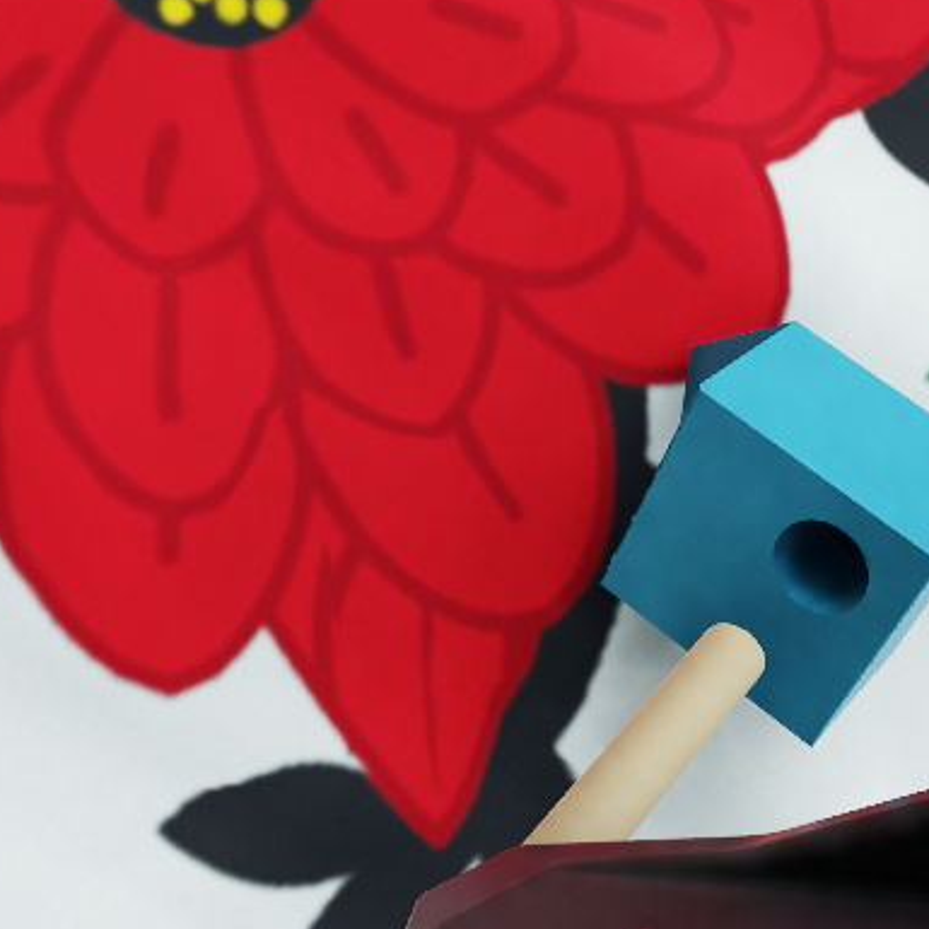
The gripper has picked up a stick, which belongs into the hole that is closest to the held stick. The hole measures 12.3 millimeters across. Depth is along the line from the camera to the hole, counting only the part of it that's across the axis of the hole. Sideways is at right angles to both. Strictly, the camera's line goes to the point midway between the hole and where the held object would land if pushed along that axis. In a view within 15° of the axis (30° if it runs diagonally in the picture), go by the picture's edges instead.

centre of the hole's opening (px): (819, 567)
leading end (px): (737, 648)
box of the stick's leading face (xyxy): [707, 620, 767, 675]
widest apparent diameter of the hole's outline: 106 px
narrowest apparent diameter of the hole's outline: 85 px
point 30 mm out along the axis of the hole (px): (695, 687)
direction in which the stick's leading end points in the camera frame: [0.56, -0.56, 0.61]
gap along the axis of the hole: 15.2 mm
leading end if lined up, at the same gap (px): (761, 624)
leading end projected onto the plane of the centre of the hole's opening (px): (796, 591)
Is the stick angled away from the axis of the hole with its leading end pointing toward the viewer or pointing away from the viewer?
toward
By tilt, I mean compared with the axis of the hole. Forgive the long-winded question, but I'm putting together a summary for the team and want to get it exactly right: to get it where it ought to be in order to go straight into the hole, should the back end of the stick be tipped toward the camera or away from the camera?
Toward
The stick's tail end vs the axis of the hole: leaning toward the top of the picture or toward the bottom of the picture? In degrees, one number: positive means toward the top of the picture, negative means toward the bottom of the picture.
-5
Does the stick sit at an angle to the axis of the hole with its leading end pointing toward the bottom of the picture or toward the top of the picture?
up
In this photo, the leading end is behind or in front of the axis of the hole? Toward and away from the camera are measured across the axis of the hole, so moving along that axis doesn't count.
behind
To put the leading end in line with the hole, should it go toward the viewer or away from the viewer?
toward
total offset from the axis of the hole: 5.0 mm
